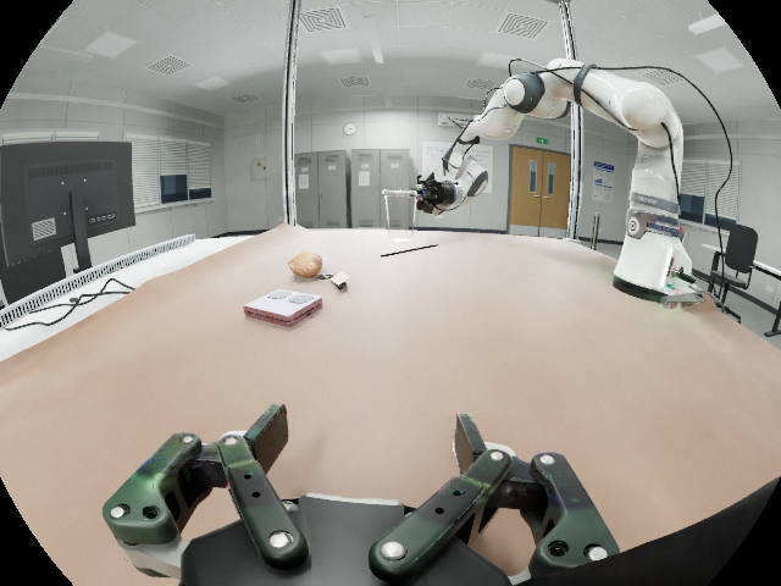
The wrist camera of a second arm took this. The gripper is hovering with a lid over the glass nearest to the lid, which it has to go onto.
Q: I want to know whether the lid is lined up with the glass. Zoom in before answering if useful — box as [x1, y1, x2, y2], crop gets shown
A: [350, 120, 480, 250]
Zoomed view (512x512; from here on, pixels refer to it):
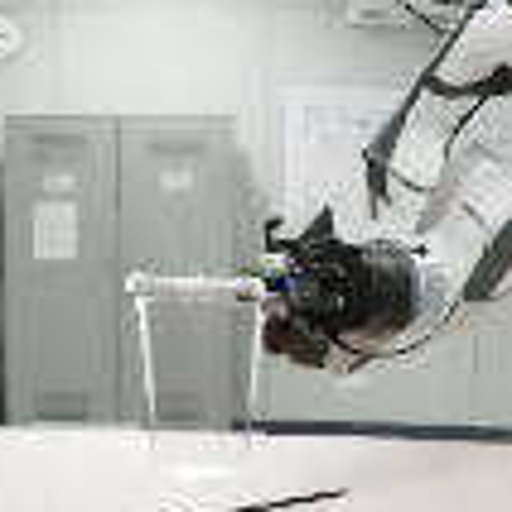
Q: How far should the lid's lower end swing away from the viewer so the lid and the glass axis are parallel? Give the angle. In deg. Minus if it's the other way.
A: -0.6
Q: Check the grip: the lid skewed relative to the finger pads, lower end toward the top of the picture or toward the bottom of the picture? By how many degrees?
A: Hard to tell from this view: somewhere between 71.0 deg down and 145.0 deg down. A closer look or another angle would help.
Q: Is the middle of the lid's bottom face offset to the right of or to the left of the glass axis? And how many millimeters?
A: Unclear from this view: somewhere between 8.0 mm left and 8.0 mm right. A closer look or another angle would help.
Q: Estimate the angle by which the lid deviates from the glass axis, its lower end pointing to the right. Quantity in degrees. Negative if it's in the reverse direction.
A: -0.9
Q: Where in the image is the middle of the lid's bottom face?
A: x=194, y=292
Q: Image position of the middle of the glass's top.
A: x=201, y=298
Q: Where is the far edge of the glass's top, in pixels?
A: x=201, y=297
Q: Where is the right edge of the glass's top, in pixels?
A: x=266, y=299
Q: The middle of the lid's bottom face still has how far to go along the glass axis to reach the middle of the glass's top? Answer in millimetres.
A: Can't tell exactly at this size: about 0 to 66 mm. A closer look would help.
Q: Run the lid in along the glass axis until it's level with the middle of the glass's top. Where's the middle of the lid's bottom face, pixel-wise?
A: x=194, y=298
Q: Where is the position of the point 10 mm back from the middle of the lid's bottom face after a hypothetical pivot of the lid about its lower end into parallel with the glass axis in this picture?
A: x=194, y=279
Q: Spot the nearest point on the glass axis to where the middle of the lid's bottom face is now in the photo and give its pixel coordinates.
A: x=201, y=291
